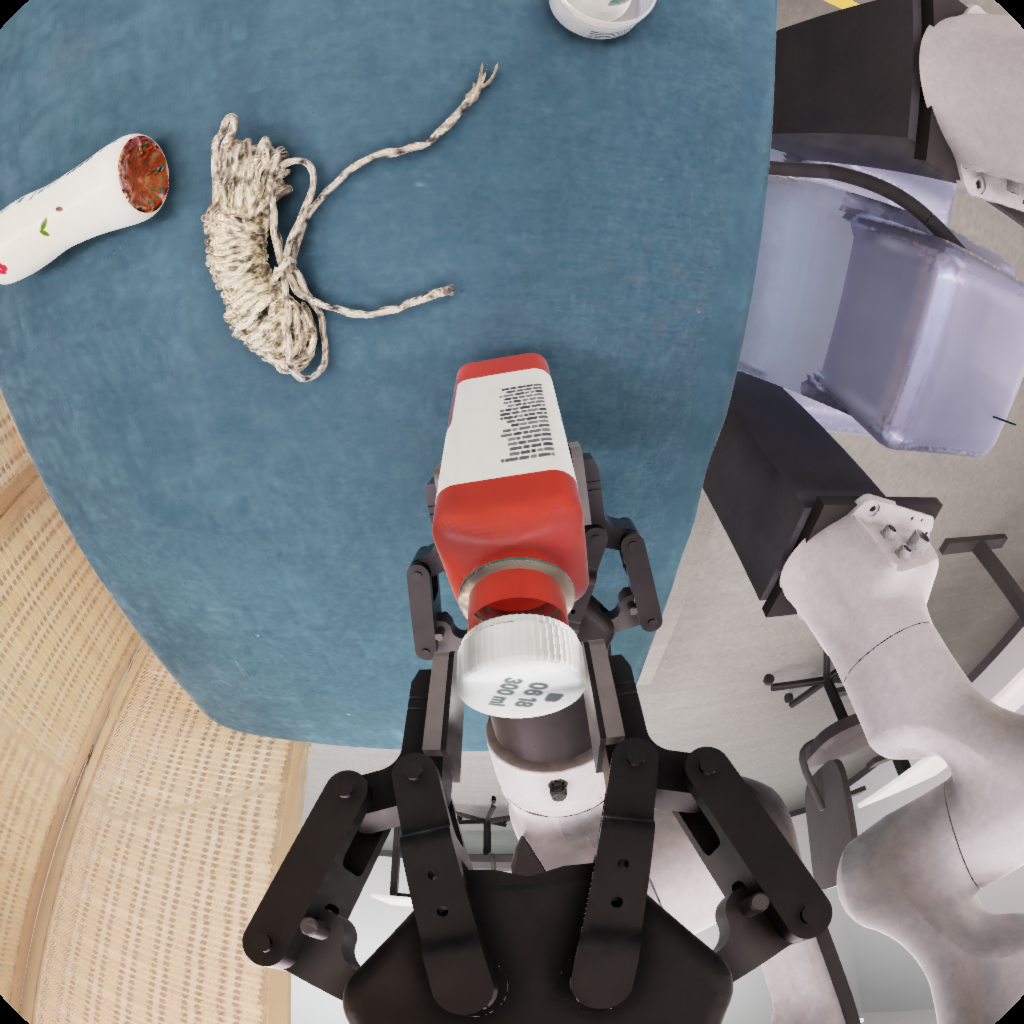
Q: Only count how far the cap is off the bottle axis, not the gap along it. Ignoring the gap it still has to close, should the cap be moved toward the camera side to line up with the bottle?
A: No
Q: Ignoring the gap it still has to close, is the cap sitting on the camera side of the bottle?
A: Yes
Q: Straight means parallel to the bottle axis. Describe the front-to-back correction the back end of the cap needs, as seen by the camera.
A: Leaning toward the camera
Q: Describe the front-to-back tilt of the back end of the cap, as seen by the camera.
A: Leaning away from the camera
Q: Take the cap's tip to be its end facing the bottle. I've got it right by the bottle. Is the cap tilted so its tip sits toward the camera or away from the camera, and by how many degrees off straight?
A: Tip toward the camera, 2.3°
